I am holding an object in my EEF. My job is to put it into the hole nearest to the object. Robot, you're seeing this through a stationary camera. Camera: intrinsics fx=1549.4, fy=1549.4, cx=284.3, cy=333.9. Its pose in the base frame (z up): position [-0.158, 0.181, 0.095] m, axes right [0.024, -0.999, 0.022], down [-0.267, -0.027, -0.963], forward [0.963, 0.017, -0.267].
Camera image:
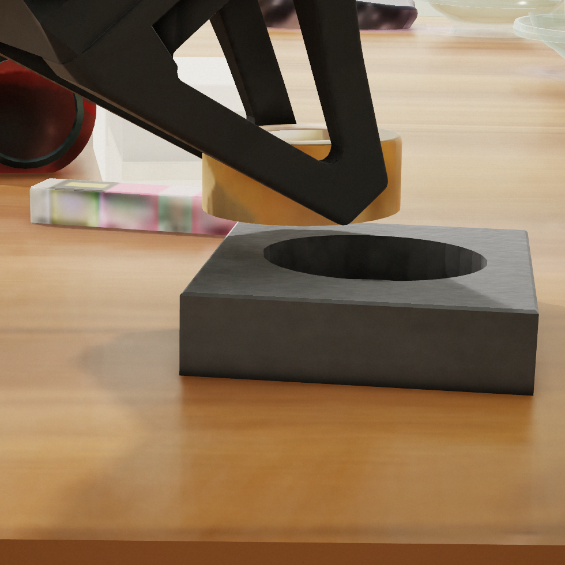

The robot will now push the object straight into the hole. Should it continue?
Not yet. Shift the object 17.3 mm right and 11.4 mm toward the camera. Then guide it straight in.
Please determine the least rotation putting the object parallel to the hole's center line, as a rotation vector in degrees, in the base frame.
[2, 1, 0]
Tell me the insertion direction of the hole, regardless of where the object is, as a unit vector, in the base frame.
[0.00, 0.00, -1.00]
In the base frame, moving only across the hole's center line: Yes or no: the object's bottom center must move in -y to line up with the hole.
Yes
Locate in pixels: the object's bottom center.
[300, 207]
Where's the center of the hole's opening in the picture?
[374, 256]
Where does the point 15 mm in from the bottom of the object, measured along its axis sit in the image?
[300, 144]
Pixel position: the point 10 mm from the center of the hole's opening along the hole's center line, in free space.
[375, 213]
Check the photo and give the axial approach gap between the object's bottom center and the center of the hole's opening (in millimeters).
8.6 mm
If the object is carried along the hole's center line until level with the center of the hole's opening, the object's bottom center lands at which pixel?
[299, 243]
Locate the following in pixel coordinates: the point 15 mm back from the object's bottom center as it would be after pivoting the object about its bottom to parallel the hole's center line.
[302, 144]
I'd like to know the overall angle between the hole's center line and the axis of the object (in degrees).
2 degrees
